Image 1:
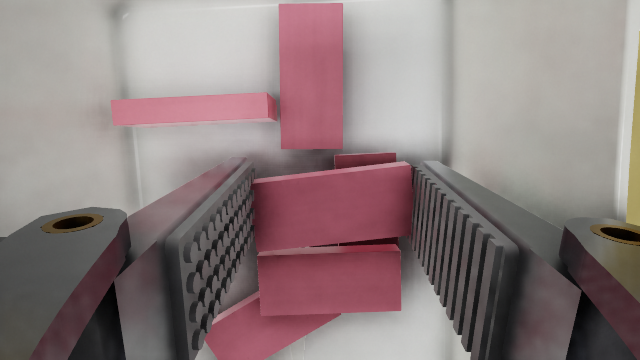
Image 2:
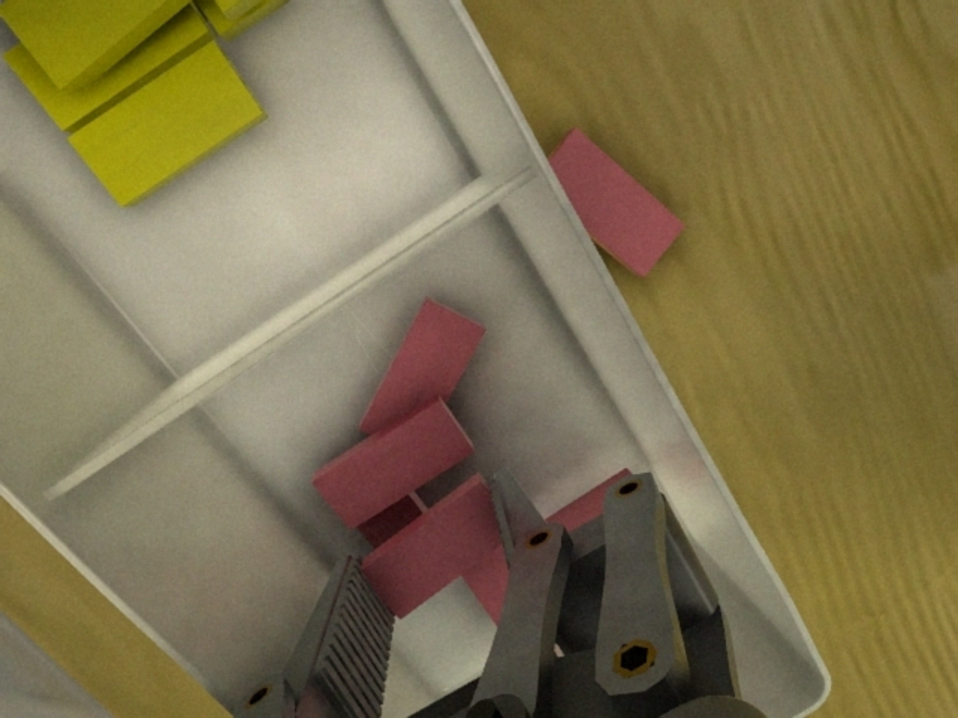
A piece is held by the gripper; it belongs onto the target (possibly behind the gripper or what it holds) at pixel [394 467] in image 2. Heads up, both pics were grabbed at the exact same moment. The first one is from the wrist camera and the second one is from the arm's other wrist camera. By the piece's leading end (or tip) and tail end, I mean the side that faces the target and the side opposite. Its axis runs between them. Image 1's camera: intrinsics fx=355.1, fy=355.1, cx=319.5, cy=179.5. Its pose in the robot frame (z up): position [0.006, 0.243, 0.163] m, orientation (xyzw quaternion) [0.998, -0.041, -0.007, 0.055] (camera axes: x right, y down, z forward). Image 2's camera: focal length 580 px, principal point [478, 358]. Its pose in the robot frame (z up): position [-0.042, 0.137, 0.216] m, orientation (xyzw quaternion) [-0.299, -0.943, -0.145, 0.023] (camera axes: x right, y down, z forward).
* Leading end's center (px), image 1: [331, 203]
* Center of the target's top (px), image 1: [329, 283]
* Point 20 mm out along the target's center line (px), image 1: [331, 314]
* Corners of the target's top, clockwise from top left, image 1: [255, 255], [401, 249], [402, 312], [259, 317]
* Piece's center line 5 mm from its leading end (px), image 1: [331, 207]
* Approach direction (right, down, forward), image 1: [0.01, -0.11, 0.99]
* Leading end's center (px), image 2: [439, 539]
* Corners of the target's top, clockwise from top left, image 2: [309, 482], [439, 399], [476, 452], [350, 532]
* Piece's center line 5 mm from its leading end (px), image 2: [439, 548]
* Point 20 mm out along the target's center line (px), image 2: [393, 500]
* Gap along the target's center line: 3.8 mm
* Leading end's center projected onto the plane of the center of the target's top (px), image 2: [438, 533]
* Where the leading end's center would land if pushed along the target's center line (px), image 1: [330, 201]
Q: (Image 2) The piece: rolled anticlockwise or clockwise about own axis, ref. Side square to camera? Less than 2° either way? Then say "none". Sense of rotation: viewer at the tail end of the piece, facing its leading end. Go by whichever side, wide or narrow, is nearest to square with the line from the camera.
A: Anticlockwise
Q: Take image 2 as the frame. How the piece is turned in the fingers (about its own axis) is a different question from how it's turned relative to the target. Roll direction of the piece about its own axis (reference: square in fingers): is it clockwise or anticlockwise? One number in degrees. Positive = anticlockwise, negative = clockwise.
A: 8
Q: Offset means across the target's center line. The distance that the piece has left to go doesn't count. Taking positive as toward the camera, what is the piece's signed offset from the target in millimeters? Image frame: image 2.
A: -23.5 mm
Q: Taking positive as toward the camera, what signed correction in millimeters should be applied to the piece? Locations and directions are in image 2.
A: +23.5 mm
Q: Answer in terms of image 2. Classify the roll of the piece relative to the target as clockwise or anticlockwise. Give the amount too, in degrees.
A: 5° anticlockwise
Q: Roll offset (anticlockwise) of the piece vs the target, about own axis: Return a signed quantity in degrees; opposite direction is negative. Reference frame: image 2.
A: 5
